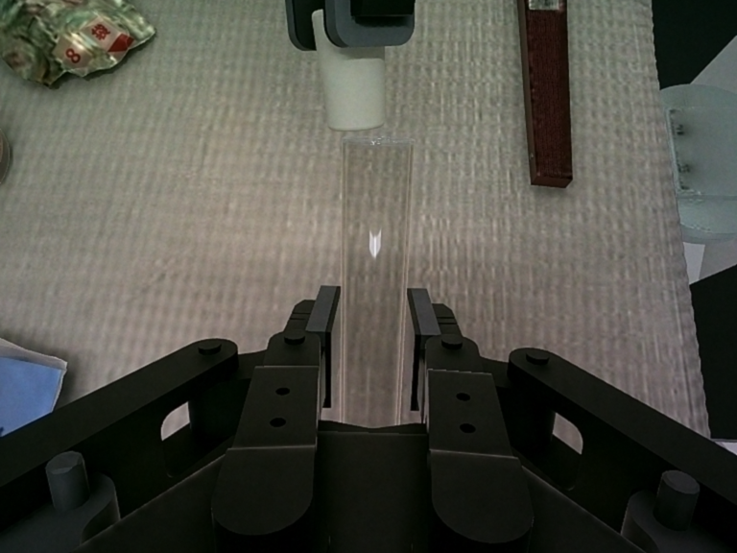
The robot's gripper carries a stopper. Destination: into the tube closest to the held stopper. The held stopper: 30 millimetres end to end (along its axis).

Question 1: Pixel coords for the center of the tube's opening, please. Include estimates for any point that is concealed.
(378, 138)

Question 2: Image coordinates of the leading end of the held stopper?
(356, 127)

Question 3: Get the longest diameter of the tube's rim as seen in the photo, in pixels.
64

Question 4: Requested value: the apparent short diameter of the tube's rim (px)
4

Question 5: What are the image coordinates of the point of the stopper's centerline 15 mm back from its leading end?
(352, 71)

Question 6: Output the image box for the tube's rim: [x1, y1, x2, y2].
[346, 136, 410, 140]

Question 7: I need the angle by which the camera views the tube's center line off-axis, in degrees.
86

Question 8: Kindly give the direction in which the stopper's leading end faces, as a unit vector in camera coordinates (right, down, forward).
[0.06, 0.91, 0.41]

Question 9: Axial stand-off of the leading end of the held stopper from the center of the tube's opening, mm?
2.3 mm

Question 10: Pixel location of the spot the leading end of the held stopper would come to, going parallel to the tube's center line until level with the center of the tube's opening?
(356, 136)

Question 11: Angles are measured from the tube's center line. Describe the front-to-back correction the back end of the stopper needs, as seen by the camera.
Leaning away from the camera

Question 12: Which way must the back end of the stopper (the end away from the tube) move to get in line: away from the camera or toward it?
Away from the camera

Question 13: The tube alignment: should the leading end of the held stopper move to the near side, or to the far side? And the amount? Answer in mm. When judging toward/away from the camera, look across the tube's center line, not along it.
Unclear from this view: probably between 17.0 mm to the near side and 1.0 mm to the near side. A closer look or another angle would help.
